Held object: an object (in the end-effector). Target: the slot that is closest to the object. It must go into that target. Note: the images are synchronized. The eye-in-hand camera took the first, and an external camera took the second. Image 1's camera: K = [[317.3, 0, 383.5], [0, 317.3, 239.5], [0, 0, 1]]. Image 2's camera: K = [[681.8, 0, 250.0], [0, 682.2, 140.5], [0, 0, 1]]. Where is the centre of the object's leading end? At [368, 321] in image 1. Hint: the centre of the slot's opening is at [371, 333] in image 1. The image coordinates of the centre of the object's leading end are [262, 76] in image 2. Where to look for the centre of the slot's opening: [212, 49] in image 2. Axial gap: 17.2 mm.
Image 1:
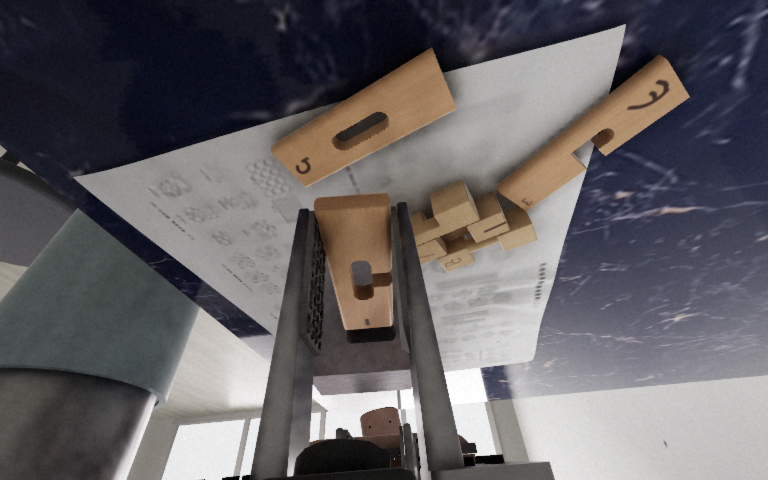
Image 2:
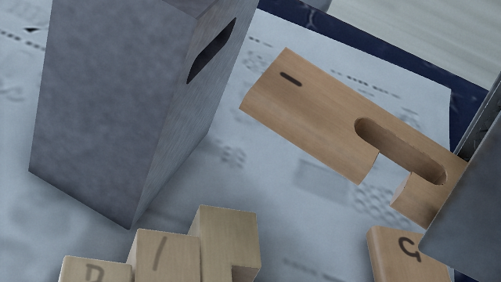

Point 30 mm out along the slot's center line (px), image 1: [366, 311]
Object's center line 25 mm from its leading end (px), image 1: [365, 297]
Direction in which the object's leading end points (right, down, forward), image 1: [0.03, 0.70, 0.72]
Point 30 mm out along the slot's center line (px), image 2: [300, 98]
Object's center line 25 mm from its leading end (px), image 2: [334, 122]
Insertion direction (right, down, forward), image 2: [-0.87, -0.49, 0.09]
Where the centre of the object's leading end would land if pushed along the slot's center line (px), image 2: [212, 48]
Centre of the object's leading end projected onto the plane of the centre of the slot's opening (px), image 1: [370, 334]
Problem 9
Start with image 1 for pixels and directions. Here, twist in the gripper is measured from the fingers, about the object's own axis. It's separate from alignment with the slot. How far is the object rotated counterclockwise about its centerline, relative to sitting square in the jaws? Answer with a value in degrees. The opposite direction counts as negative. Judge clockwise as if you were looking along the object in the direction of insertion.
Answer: 1
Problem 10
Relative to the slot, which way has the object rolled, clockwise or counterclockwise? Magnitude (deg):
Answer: 2° counterclockwise
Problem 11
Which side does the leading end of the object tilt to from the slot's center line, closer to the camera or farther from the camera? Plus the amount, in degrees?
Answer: 3° closer
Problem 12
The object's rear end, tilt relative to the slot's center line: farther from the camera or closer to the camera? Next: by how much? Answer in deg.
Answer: 3° farther
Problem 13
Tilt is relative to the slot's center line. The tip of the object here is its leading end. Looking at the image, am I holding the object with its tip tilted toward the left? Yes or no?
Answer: Yes
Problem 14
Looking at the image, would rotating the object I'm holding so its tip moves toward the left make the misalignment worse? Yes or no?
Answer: Yes
